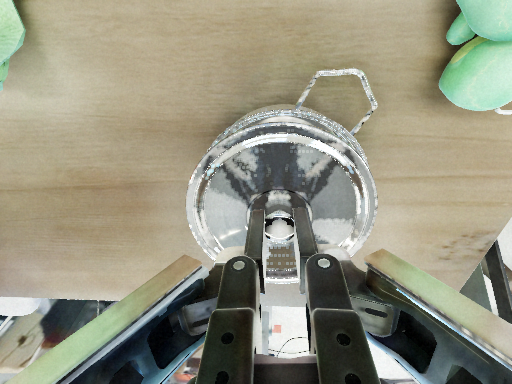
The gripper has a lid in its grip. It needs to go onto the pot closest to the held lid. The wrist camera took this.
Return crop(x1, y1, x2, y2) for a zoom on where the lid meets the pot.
crop(110, 60, 400, 350)
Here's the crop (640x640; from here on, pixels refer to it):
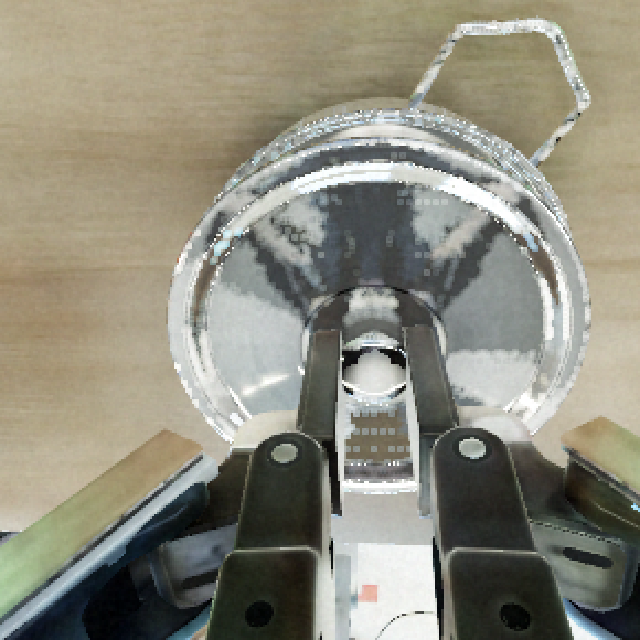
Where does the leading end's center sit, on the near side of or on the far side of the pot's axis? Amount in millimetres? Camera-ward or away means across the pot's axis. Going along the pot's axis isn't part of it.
0.4 mm to the near side
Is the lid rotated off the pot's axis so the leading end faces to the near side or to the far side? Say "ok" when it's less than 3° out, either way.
far side
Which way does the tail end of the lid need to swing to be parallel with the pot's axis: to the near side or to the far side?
far side
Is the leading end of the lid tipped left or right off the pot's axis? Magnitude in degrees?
0.6° left
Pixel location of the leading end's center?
(372, 341)
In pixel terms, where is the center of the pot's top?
(380, 293)
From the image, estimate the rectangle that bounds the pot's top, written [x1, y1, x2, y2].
[196, 109, 574, 419]
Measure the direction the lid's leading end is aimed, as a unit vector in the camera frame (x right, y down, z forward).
[0.06, -0.48, 0.87]
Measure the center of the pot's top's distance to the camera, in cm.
15.4 cm
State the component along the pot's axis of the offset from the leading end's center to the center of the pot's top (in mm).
20.3
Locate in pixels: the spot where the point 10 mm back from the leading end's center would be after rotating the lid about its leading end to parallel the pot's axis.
(373, 370)
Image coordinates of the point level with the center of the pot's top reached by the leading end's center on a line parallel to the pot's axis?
(371, 292)
